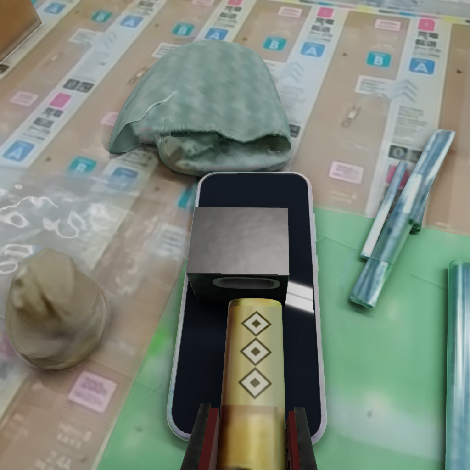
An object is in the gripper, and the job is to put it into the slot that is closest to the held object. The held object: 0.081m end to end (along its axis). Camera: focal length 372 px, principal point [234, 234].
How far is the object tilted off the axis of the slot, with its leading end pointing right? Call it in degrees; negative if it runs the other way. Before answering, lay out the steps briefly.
Leading end at [255, 302]
50 mm back along its center line: [252, 420]
If it were straight, that would be at [251, 424]
The difference has a component of 0.6 px right
At about 2.66 px/mm, that's 0.6 / 2.66 = 0.2 mm
Its rear end leans asin(0.2 / 50) = 0° that way
=> 0
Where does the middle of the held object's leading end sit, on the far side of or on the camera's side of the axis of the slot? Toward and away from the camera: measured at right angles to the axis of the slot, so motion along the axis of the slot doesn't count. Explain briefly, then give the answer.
Leading end at [255, 302], slot at [246, 283]
Gap along the axis ≈ 12.1 mm
Pushed straight in, it lands at [255, 278]
Its miss has a component of 5.3 px towards the camera
Scale that way ≈ 0.86 px/mm
Offset = 5.3 / 0.86 = 6.2 mm
=> Camera's side
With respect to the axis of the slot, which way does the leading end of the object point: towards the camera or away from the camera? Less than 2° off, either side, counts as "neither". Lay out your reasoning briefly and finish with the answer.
If it were straight, the object would be seen about 69° from end-on
It's seen about 58° from end-on
Its rear end leans 69 - 58 = 11° towards the camera, so its leading end points away from the camera
=> Away
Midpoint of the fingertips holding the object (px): [252, 432]
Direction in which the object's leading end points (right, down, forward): [0.06, -0.74, 0.67]
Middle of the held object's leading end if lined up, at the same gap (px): [245, 306]
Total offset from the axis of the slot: 7.7 mm
